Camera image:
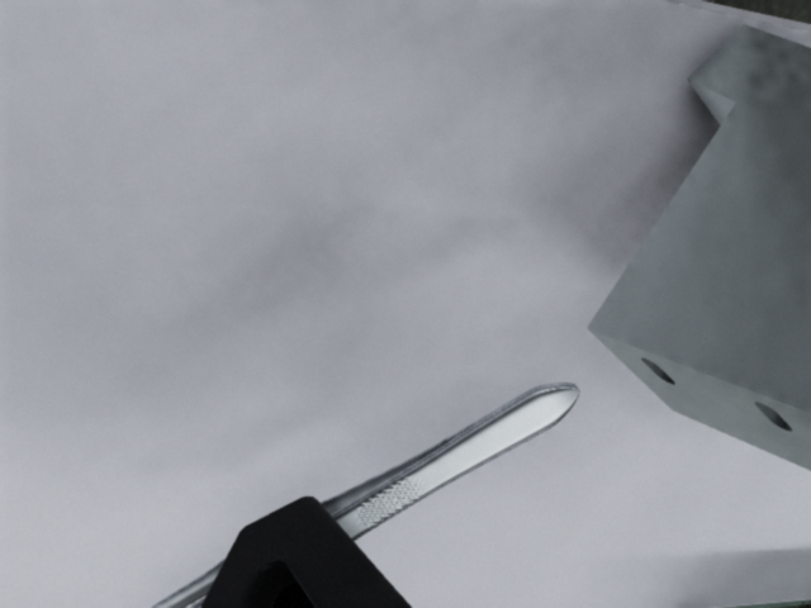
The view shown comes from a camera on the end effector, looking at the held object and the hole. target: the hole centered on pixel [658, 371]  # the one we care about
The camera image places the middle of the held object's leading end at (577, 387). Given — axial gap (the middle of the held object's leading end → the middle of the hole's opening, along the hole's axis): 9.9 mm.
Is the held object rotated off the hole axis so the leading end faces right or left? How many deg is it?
27° right
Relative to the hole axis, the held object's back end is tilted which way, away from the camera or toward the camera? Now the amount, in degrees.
4° away
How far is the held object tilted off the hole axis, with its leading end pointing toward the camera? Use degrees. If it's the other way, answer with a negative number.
4
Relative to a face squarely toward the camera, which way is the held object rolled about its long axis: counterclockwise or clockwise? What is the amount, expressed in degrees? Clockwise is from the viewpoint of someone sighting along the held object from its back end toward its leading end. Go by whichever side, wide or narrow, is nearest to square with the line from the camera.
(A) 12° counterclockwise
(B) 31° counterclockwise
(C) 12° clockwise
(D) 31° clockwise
D
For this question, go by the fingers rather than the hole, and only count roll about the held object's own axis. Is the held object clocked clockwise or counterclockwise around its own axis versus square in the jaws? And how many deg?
10° counterclockwise
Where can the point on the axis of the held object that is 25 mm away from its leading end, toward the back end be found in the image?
(448, 461)
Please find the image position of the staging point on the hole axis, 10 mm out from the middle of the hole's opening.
(626, 420)
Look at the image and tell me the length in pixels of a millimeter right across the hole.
6.2
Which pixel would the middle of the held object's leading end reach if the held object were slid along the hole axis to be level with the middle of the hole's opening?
(609, 339)
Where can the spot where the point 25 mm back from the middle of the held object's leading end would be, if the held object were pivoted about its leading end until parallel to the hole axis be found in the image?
(494, 513)
